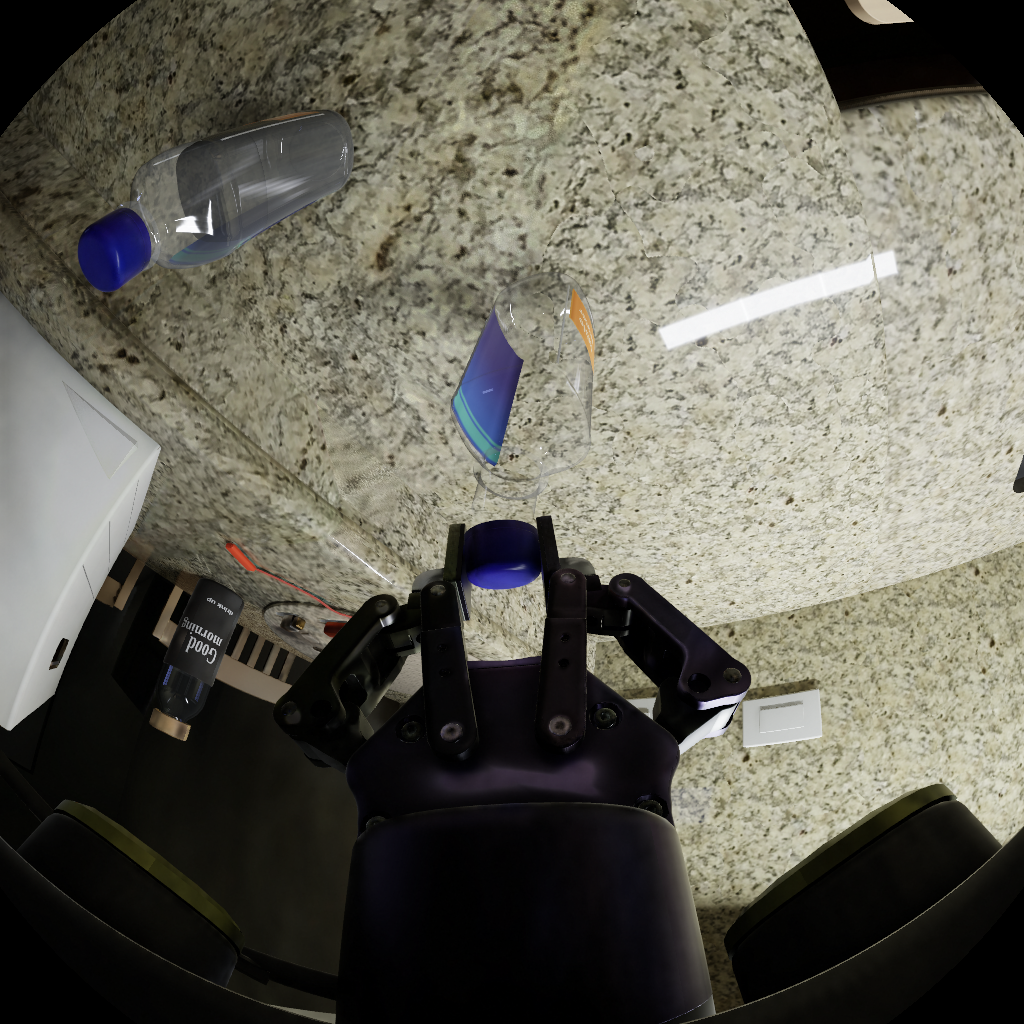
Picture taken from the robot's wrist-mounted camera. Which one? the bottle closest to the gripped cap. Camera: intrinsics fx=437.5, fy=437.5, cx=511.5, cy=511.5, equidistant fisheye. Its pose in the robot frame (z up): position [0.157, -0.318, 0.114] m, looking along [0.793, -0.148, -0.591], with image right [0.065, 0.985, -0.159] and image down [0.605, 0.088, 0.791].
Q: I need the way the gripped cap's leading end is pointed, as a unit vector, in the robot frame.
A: [-0.17, -0.23, -0.96]

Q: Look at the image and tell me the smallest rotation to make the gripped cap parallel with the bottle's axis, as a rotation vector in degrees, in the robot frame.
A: [13, -10, 0]

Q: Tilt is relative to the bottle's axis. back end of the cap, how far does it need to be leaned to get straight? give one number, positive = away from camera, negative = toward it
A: -7°

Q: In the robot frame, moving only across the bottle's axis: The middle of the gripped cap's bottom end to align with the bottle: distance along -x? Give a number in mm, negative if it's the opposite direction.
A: 8.9

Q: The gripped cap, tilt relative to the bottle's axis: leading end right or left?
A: left

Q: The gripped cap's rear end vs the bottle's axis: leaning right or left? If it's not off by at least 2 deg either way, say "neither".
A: right

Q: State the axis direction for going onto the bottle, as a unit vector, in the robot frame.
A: [0.00, 0.00, -1.00]

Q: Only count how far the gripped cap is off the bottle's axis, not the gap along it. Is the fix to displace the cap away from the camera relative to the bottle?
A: No
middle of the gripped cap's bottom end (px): (500, 535)
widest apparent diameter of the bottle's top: 70 px
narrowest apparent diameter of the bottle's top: 46 px
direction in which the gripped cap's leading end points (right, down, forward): [-0.08, -0.88, 0.46]
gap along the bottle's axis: 23.6 mm
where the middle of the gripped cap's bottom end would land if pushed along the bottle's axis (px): (509, 491)
